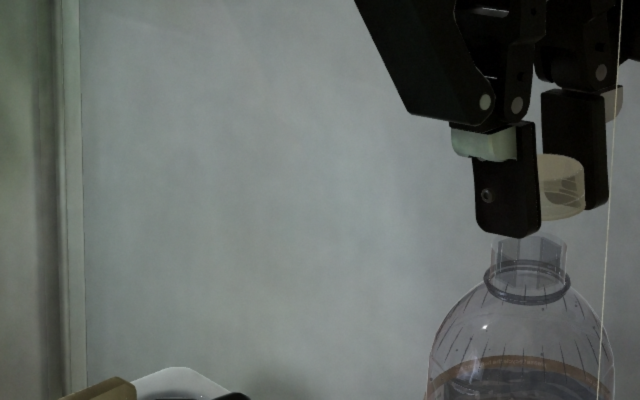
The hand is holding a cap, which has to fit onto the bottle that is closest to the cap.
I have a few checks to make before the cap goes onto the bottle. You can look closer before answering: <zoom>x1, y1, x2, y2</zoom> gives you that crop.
<zoom>470, 130, 630, 290</zoom>
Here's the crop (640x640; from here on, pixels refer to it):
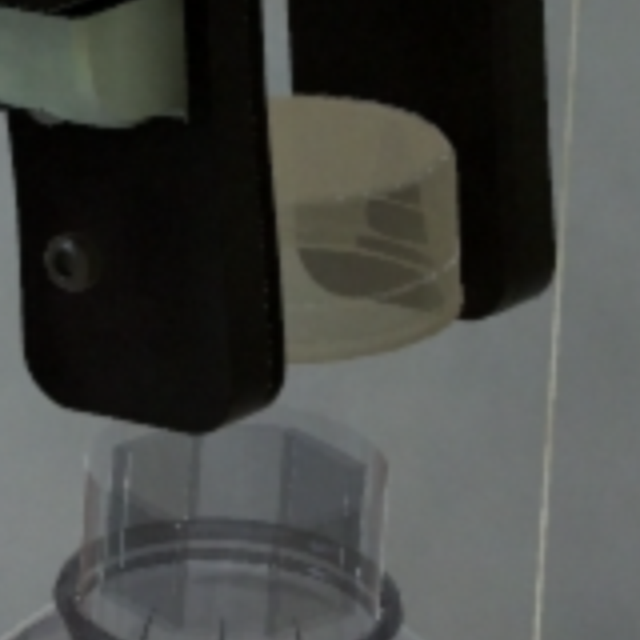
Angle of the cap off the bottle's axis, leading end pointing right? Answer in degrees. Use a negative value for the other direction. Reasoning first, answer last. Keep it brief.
Leading end at (289, 302)
10 mm back along its center line: (288, 185)
If it were straight, that would be at (297, 188)
The difference has a component of 8.6 px left
At about 12.58 px/mm, that's 8.6 / 12.58 = 0.7 mm
Its tail end leans asin(0.7 / 10) = 4° that way, so its leading end points right
So: 4
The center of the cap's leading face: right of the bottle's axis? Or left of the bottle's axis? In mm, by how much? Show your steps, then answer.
Leading end at (289, 302), bottle at (236, 477)
Gap along the axis ≈ 17.1 mm
Pushed straight on, it lands at (276, 493)
Its miss has a component of 41.3 px right
Scale that way ≈ 12.38 px/mm
Offset = 41.3 / 12.38 = 3.3 mm
So: 3.3 mm right
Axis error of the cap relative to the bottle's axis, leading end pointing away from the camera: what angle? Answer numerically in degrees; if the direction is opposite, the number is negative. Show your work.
If it were straight, the cap would be seen about 65° from end-on
It's seen about 69° from end-on
Its tail end leans 69 - 65 = 4° away from the camera, so its leading end points toward the camera
So: -4
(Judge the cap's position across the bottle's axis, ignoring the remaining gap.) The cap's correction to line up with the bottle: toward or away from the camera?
Away
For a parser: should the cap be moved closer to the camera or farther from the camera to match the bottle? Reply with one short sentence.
It should be moved farther from the camera.
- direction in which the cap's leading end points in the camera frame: [0.04, 0.94, 0.35]
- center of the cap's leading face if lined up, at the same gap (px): (248, 287)
